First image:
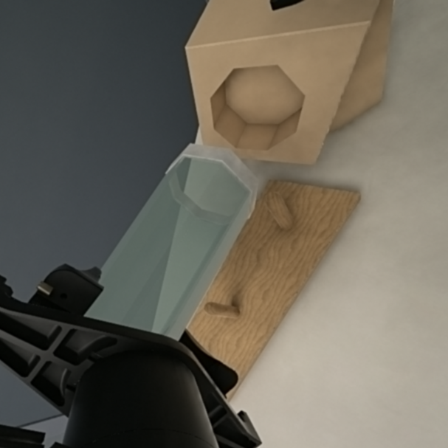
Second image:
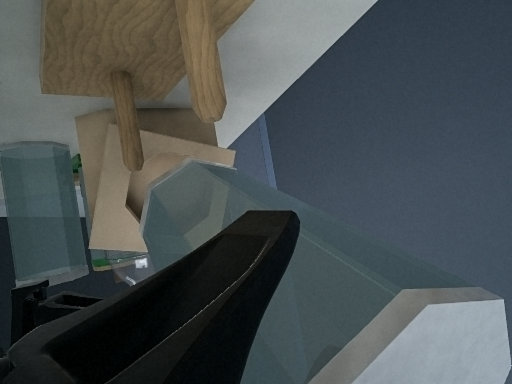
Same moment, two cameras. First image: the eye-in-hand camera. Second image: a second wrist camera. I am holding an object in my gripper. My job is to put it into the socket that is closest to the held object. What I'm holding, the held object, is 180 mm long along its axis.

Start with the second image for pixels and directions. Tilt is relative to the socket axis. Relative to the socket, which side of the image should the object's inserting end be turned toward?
Right

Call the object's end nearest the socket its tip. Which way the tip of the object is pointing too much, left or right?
It points too much to the left.

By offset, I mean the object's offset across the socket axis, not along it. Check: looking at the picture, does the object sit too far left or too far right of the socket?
Too far right

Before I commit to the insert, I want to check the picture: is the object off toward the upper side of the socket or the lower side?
It's off toward the lower side in the picture.

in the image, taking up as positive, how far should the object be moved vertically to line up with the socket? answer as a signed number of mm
+3.2 mm

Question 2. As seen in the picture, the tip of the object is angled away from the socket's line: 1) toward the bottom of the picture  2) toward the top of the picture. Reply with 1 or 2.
2

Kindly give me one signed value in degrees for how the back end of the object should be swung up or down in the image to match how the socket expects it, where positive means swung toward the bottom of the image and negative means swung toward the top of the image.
-7.5°
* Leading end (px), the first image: (212, 185)
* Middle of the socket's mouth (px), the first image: (252, 115)
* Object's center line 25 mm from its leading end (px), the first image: (199, 206)
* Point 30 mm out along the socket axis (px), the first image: (240, 141)
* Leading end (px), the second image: (198, 213)
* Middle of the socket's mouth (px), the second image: (172, 194)
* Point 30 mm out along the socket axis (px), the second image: (178, 199)
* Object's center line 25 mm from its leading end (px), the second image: (209, 224)
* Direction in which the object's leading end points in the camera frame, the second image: [-0.45, -0.25, 0.86]
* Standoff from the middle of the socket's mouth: 80.6 mm
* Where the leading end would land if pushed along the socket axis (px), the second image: (177, 197)
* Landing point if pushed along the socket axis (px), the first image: (246, 112)

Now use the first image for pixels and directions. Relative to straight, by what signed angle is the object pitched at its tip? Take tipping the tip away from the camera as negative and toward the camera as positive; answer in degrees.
-5.1°

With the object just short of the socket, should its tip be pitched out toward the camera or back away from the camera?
Out toward the camera
